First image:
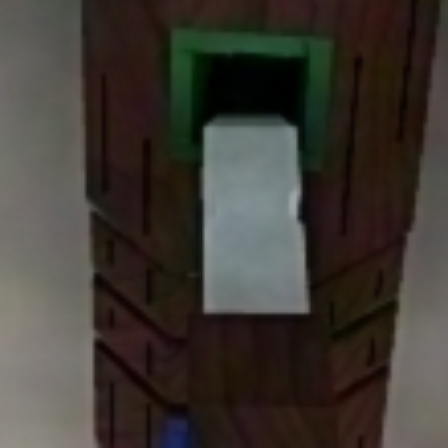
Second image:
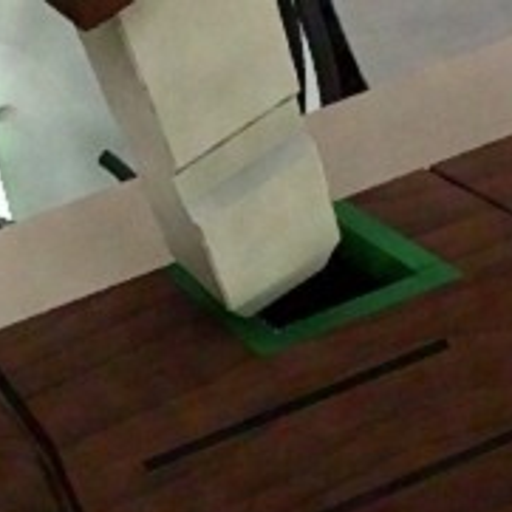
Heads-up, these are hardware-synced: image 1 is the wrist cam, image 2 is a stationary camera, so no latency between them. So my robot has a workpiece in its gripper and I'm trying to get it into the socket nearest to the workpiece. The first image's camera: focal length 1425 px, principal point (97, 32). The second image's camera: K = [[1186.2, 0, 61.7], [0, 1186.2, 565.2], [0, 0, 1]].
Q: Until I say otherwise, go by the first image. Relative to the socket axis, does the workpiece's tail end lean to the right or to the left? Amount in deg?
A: 6 deg right

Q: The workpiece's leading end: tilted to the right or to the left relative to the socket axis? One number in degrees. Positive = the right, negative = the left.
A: -6

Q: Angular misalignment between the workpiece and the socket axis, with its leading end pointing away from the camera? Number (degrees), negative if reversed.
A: -14

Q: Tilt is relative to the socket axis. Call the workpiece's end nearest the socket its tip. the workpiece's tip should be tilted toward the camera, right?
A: no

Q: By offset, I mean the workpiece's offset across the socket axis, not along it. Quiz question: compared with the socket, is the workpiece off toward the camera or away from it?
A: Away from it

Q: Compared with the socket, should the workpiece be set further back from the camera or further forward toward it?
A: Further forward
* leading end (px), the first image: (247, 136)
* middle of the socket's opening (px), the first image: (248, 101)
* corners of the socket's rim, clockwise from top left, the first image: (196, 52), (304, 60), (298, 149), (194, 141)
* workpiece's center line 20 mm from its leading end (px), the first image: (252, 257)
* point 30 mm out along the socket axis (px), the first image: (233, 242)
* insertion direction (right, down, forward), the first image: [0.15, -0.50, 0.85]
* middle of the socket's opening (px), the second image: (304, 270)
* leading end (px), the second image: (262, 273)
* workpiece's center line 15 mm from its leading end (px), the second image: (217, 144)
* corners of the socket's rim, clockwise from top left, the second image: (205, 267), (329, 220), (410, 273), (275, 326)
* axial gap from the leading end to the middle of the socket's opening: 0.15 cm
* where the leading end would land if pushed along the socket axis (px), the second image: (263, 287)
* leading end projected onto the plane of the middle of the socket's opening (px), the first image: (248, 129)
